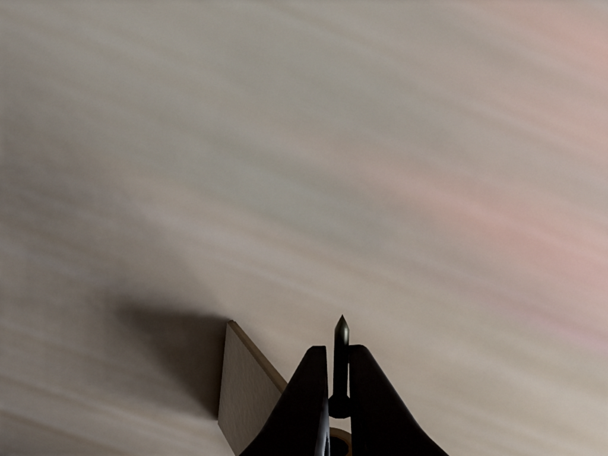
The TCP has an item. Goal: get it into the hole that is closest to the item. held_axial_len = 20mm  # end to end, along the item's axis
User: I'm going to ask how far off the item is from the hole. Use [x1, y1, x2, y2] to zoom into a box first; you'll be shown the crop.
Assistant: [230, 226, 460, 456]
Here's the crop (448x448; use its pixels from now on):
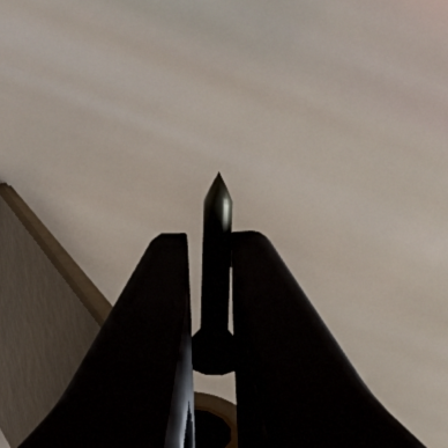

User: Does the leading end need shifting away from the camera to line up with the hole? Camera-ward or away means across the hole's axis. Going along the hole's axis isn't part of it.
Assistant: Yes

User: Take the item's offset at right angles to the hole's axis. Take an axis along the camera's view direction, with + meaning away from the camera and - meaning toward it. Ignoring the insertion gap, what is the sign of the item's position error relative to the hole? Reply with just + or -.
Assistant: -

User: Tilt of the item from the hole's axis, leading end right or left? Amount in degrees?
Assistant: Right, 6 degrees
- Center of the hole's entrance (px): [200, 430]
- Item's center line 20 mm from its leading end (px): [219, 171]
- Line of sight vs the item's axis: 55 degrees
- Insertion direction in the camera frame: [-0.12, 0.95, 0.30]
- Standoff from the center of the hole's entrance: 10.0 mm
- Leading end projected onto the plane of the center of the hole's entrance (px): [199, 441]
